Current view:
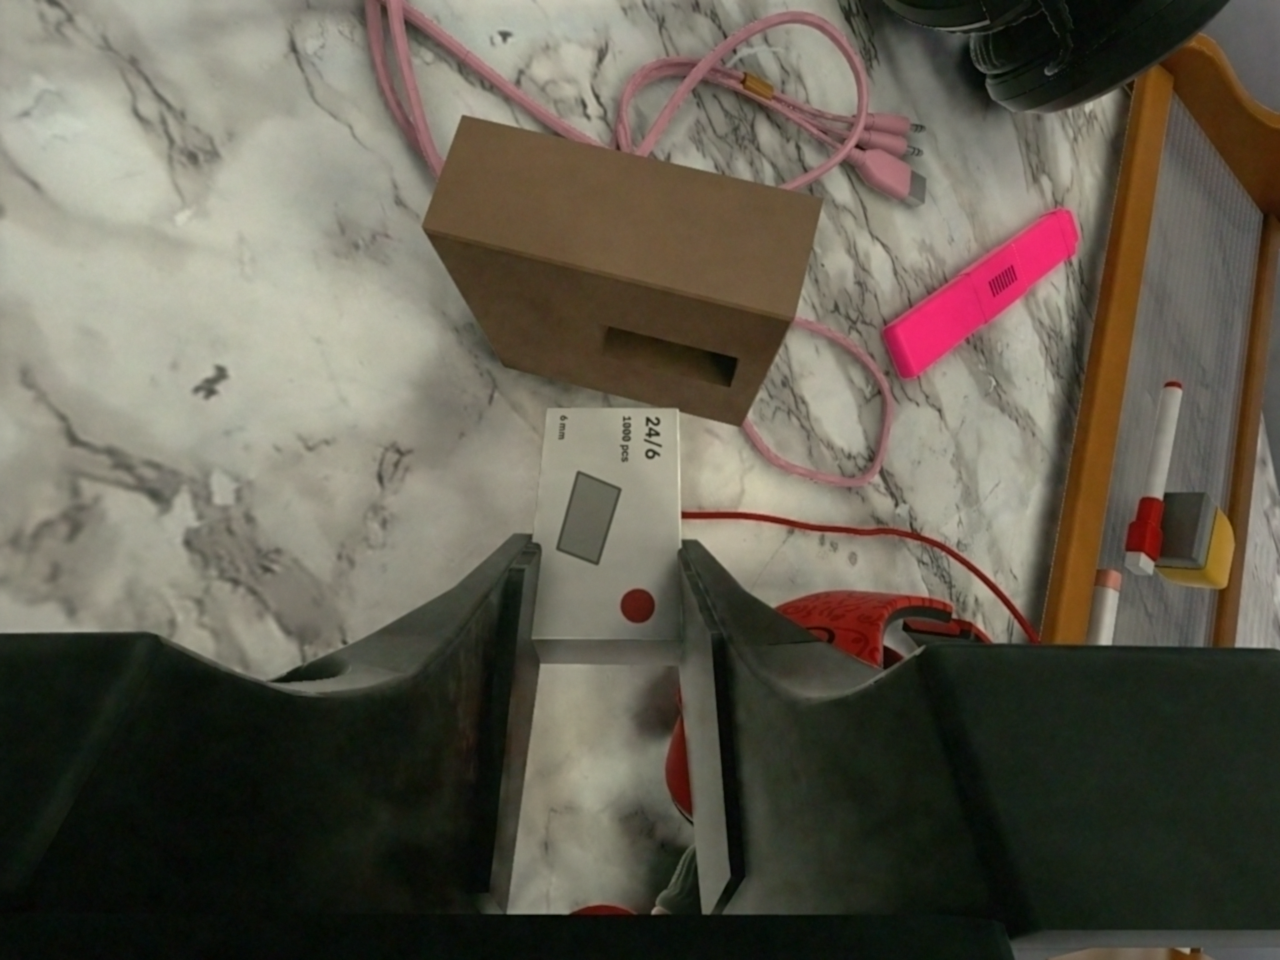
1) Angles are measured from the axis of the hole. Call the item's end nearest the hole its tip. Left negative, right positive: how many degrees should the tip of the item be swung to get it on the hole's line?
11°
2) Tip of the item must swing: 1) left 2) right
2
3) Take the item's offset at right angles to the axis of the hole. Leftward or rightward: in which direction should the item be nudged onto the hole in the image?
Rightward
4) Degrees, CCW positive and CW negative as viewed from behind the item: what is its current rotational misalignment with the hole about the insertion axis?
2°
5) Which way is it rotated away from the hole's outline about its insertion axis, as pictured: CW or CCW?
CCW
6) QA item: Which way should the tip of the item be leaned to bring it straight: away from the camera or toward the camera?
The tip should be leaned 23° toward the camera.
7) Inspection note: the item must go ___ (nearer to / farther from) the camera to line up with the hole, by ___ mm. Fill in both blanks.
Nearer to, 2.0 mm
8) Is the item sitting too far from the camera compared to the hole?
Yes
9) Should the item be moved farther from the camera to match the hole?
No
